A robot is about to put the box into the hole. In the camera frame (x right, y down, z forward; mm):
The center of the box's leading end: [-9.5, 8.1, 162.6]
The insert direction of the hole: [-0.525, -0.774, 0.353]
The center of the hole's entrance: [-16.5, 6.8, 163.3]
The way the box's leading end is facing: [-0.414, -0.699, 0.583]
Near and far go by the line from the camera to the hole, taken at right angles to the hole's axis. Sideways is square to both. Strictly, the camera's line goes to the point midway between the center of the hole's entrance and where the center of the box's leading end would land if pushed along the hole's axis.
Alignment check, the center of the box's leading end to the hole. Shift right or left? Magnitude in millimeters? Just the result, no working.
Left, 5.1 mm

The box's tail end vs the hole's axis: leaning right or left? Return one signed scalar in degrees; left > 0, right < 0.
4

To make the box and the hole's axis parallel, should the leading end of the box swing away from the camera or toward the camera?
Toward
